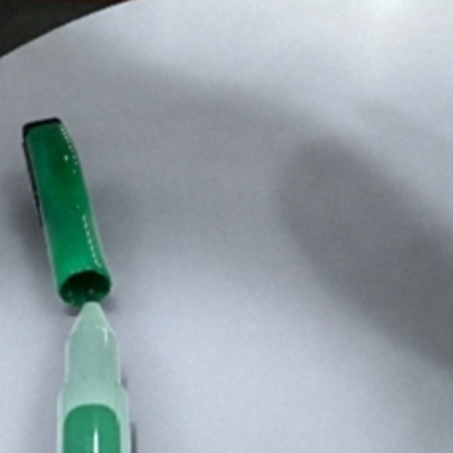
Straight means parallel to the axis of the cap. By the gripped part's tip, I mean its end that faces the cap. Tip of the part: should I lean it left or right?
Left.
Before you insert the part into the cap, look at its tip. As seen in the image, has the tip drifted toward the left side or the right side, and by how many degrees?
The right side, 9.1 degrees
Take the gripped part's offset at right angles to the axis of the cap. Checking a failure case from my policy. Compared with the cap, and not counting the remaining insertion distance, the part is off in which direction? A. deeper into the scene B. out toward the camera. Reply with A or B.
B
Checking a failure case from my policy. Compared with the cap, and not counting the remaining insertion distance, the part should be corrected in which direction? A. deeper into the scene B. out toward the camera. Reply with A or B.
A
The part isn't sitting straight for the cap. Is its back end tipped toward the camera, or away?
Toward
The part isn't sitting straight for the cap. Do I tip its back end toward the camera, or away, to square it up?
Away
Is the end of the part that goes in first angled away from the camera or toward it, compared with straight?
away
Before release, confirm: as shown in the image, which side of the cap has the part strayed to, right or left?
Right
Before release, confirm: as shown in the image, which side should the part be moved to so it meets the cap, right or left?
Left
